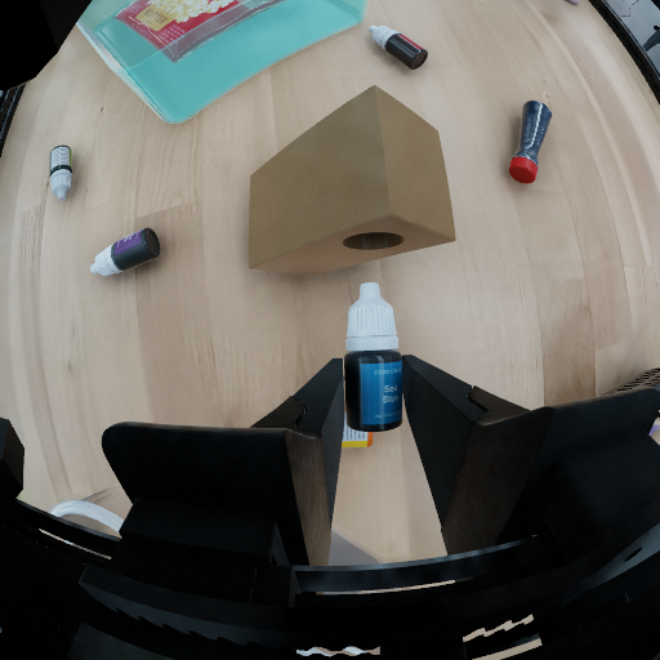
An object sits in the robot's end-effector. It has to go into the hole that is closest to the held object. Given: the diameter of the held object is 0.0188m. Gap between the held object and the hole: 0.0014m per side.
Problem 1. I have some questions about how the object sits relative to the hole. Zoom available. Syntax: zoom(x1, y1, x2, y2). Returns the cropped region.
zoom(180, 200, 460, 480)
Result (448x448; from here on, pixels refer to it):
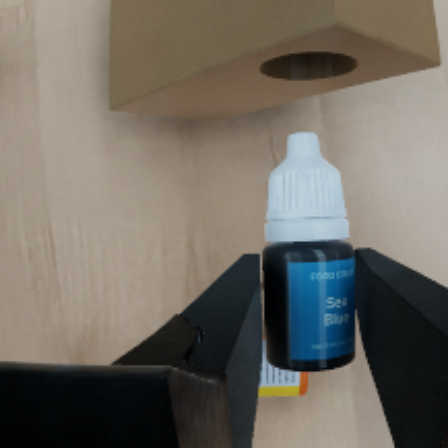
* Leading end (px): (302, 134)
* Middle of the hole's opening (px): (308, 67)
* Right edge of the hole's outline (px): (358, 65)
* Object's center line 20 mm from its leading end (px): (307, 231)
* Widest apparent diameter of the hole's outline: 99 px
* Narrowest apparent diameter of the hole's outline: 28 px
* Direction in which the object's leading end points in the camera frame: [-0.04, -1.00, 0.02]
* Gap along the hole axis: 15 mm
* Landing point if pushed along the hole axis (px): (298, 63)
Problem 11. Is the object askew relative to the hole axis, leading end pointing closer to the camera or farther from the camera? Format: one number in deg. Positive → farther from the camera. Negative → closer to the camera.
0
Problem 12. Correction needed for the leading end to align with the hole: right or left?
Right
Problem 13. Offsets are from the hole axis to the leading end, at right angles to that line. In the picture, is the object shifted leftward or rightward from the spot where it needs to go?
It's shifted leftward.
